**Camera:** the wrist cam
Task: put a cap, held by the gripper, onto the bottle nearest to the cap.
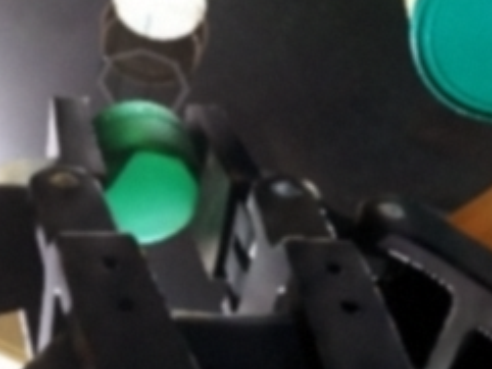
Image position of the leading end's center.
(132, 151)
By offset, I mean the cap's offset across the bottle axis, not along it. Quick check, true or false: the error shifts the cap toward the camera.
False
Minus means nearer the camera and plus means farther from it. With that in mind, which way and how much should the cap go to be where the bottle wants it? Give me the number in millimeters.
-11 mm
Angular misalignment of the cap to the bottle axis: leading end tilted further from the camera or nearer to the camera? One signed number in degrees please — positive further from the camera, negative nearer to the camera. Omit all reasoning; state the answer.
+18
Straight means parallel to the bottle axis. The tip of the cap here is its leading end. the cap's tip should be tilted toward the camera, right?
yes
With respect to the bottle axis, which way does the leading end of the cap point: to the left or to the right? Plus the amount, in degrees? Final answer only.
left, 13 degrees
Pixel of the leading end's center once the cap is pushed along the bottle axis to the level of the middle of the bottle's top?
(139, 119)
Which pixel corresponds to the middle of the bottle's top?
(142, 84)
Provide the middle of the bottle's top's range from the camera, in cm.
17.5 cm
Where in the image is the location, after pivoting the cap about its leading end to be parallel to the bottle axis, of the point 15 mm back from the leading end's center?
(121, 203)
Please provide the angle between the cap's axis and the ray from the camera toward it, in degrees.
33 degrees
